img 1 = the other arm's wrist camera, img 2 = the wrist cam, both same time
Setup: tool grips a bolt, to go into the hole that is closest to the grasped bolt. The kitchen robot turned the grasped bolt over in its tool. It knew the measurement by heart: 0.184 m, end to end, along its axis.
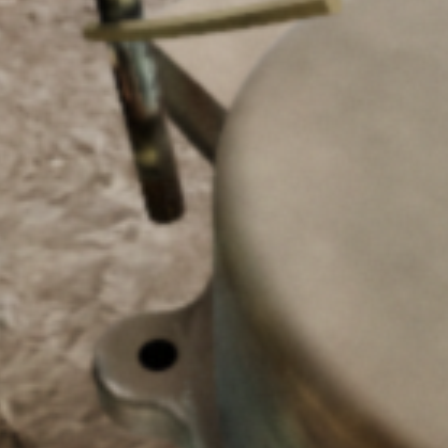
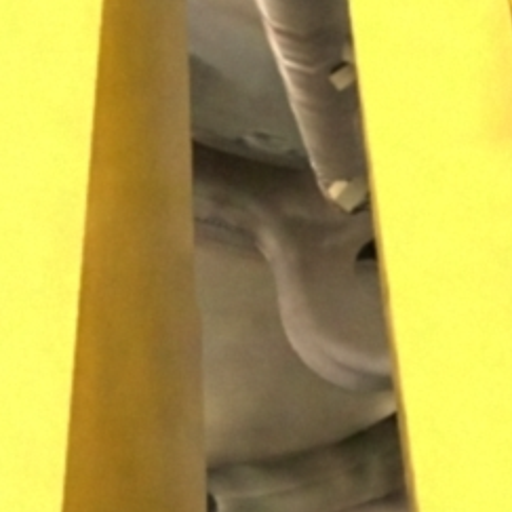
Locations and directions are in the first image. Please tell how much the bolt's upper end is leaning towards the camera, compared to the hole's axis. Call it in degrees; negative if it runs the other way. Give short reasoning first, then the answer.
If it were straight, the bolt would be seen about 42° from end-on
It's seen about 53° from end-on
Its upper end leans 53 - 42 = 11° away from the camera, so its lower end points towards the camera
Answer: -11
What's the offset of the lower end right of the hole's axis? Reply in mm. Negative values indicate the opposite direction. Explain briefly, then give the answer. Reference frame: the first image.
Lower end at (167, 214), hole at (157, 355)
Gap along the axis ≈ 24.2 mm
Pushed straight in, it lands at (177, 320)
Its miss has a component of 23.4 px right
Scale that way ≈ 6.72 px/mm
Offset = 23.4 / 6.72 = 3.5 mm
Answer: 3.5
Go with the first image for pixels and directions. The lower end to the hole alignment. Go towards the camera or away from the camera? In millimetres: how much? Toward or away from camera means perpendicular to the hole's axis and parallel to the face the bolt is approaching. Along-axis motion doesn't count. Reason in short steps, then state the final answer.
The first image: lower end at (167, 214), hole at (157, 355)
The second image: lower end at (352, 184), hole at (385, 268)
Let g be the gap along the axis, d the offset away from the first image's camera, and s the offset to the right in the first image
s ≈ 3.5 mm
In the first image it looks 18.7 mm out along the axis: 0.57 g + 0.82 d - 0.02 s = 18.7
In the second image it looks 3.8 mm out along the axis: 0.25 g - 0.74 d + 0.63 s = 3.8
Solving: g = 24.2 mm, d = 6.0 mm
Answer: towards, 6.0 mm
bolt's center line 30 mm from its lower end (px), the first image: (123, 18)
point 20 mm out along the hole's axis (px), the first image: (146, 271)
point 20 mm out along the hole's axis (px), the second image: (422, 222)
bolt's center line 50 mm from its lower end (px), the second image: (334, 113)
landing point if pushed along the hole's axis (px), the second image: (313, 243)
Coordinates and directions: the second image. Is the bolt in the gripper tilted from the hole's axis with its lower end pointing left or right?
right
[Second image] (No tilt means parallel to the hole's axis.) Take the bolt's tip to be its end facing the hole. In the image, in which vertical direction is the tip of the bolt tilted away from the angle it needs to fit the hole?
Up
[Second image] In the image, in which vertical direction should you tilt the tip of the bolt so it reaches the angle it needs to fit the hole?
Down
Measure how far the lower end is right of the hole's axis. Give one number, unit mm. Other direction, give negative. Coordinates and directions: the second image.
-6.7
